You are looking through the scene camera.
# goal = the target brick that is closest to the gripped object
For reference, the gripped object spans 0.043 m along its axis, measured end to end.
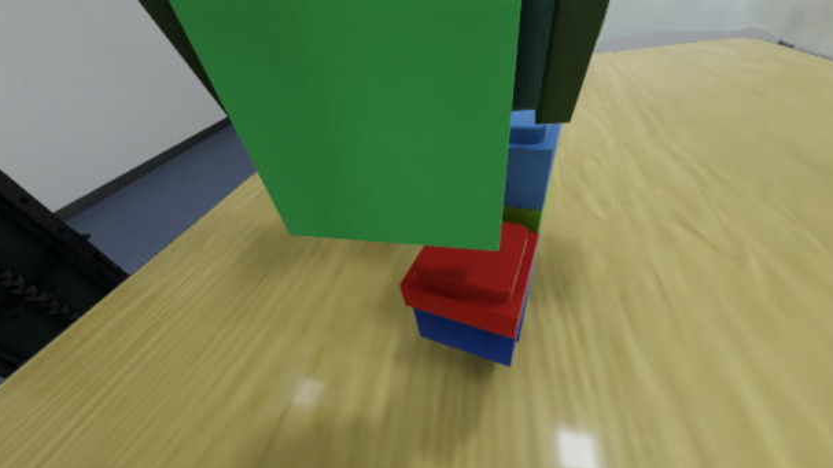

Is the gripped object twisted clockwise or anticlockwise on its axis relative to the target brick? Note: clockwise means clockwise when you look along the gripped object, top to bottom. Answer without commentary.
Anticlockwise

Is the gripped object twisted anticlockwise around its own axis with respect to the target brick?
Yes

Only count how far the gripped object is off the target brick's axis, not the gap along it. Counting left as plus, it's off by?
12.0 mm

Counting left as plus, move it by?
-12.0 mm

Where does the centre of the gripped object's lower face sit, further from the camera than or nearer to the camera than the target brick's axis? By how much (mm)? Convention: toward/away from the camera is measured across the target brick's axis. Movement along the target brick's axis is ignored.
14.2 mm nearer

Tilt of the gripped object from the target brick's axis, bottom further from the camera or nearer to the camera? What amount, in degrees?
2 deg nearer

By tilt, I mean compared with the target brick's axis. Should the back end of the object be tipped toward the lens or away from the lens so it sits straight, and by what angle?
Toward the lens, 2°

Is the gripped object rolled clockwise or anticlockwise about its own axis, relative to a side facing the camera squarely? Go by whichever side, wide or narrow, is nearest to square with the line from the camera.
Clockwise

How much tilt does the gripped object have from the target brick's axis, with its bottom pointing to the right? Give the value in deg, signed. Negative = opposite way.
-1
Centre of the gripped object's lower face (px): (411, 186)
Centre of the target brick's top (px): (471, 246)
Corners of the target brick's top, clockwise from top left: (443, 211), (531, 224), (510, 295), (407, 269)
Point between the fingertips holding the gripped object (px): (400, 80)
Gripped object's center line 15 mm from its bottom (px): (398, 97)
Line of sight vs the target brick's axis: 47 deg
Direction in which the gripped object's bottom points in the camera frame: [0.13, 0.75, 0.65]
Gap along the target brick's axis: 29.5 mm
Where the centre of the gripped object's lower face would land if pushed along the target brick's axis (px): (429, 288)
